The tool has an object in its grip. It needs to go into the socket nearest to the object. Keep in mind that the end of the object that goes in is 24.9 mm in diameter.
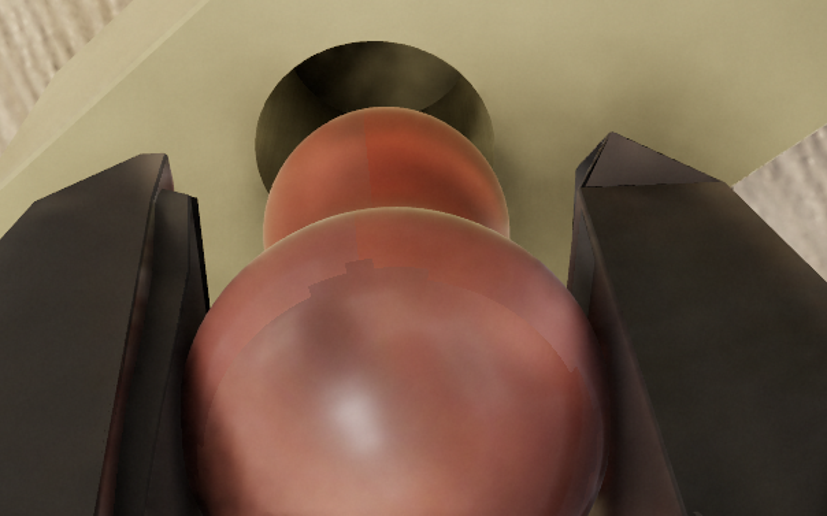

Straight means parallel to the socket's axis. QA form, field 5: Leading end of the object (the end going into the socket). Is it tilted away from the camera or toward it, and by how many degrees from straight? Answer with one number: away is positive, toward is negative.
16°

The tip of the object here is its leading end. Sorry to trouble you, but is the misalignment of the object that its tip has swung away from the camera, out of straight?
Yes

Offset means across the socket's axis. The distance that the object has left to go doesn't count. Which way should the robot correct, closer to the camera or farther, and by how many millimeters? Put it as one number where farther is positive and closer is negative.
-4.9 mm

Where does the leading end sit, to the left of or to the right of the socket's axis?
Right

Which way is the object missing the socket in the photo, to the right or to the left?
It's missing it to the right.

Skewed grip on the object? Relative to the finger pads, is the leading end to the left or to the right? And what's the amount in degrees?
2° right

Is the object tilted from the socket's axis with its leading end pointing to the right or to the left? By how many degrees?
1° left
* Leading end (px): [385, 213]
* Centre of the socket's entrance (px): [374, 152]
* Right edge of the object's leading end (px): [496, 216]
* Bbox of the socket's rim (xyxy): [254, 41, 494, 250]
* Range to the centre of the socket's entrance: 11.6 cm
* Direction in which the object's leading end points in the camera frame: [-0.01, -0.26, 0.97]
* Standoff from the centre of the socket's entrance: 4.8 mm
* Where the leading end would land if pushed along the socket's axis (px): [385, 190]
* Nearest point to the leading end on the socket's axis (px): [373, 174]
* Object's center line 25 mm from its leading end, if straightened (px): [382, 365]
